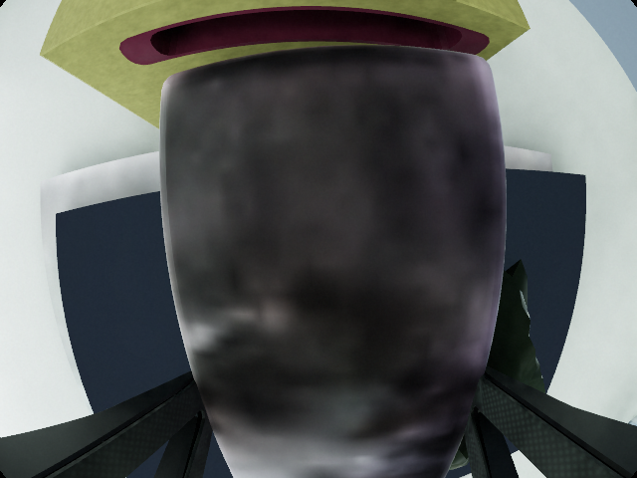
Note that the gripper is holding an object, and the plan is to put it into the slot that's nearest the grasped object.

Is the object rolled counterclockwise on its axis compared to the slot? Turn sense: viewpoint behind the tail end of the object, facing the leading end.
yes
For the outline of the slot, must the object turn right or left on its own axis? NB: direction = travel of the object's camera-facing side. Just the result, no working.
right
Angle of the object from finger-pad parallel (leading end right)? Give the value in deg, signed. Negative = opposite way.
-0.1
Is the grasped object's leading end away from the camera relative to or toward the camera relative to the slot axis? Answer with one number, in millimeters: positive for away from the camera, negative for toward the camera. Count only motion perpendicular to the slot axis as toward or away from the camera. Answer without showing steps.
-1.8
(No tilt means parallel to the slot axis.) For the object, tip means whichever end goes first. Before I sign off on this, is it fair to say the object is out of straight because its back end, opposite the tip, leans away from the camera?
Yes
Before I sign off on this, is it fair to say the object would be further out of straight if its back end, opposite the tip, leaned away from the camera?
Yes
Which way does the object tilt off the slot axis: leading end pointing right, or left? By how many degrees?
right, 0.7 deg
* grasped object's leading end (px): x=322, y=50
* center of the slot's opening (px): x=311, y=25
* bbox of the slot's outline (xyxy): [144, 32, 468, 58]
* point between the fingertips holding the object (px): x=339, y=401
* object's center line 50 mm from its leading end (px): x=334, y=283
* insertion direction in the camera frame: [-0.06, -0.99, -0.09]
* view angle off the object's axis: 58.9 deg
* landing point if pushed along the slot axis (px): x=319, y=19
